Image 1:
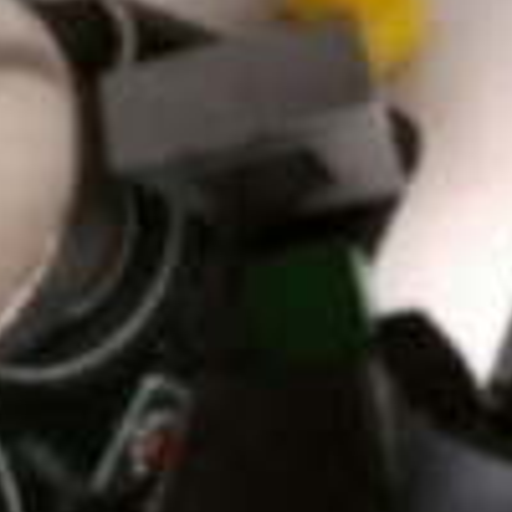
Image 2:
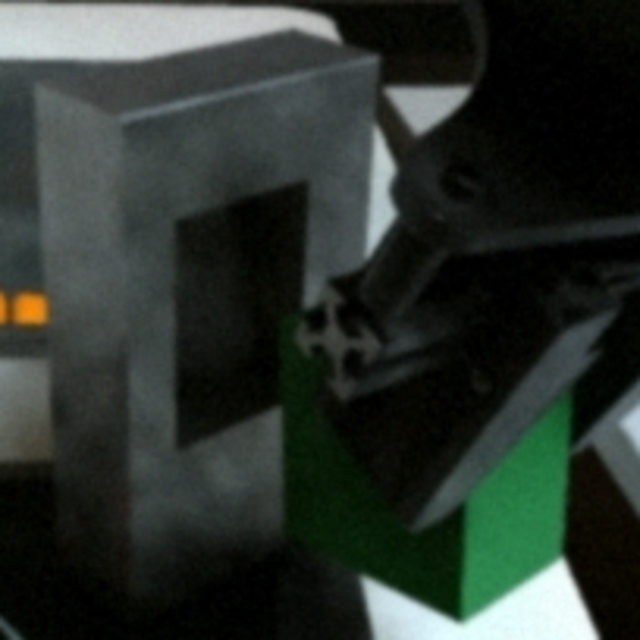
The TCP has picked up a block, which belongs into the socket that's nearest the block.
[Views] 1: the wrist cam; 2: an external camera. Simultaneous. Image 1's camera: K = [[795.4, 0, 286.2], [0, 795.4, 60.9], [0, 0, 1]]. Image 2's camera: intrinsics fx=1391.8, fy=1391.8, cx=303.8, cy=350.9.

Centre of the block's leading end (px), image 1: (308, 261)
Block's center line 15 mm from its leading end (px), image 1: (321, 323)
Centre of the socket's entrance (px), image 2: (242, 315)
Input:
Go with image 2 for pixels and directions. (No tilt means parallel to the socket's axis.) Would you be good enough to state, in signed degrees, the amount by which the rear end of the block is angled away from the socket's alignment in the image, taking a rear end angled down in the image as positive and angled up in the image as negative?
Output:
-5°
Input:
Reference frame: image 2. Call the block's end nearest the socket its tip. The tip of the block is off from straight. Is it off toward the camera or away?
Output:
away
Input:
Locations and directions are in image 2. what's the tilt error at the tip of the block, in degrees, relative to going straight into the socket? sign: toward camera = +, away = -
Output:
-2°
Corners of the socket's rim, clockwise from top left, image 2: (174, 219), (308, 178), (299, 397), (175, 451)
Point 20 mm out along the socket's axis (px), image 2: (325, 357)
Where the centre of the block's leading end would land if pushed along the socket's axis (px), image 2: (256, 362)
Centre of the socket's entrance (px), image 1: (270, 181)
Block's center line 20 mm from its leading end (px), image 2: (428, 443)
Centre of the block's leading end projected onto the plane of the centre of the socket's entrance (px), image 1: (292, 185)
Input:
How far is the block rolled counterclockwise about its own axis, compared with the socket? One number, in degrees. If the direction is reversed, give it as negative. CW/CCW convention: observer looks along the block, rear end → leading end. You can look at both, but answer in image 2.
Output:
-1
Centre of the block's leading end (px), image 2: (335, 405)
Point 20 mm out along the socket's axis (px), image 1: (286, 262)
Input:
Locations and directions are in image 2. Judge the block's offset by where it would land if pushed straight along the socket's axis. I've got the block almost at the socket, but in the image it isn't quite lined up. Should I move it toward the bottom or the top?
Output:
top
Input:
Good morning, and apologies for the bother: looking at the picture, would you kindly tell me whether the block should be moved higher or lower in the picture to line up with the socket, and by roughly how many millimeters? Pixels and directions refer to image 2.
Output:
Higher, by 6.1 mm
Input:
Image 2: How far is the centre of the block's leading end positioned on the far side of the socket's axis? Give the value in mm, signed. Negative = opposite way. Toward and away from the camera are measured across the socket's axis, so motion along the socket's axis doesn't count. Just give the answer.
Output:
9.0
